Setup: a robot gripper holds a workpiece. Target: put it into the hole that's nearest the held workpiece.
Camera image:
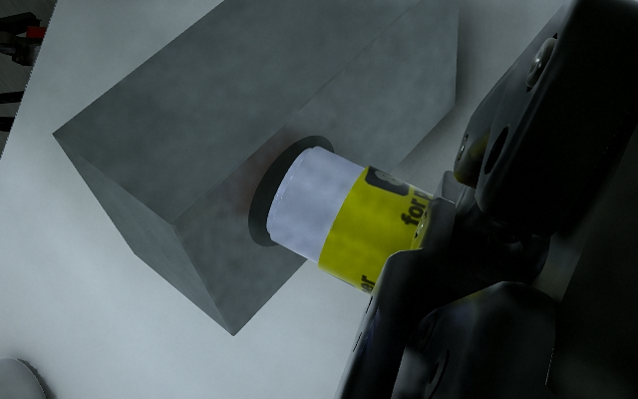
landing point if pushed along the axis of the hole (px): (277, 182)
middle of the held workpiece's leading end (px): (289, 190)
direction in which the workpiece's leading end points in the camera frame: [-0.88, -0.44, 0.17]
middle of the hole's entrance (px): (293, 192)
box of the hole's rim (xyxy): [248, 135, 334, 246]
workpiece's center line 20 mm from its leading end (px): (358, 224)
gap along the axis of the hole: 4 mm
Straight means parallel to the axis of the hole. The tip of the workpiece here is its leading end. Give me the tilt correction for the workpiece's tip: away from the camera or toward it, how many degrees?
Away from the camera, 18°
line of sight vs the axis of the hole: 60°
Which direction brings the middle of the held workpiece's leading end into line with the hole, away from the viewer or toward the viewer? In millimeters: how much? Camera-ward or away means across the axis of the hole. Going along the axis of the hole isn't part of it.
10 mm away
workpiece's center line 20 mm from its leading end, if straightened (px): (348, 228)
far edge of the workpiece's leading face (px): (296, 196)
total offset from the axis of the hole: 10 mm
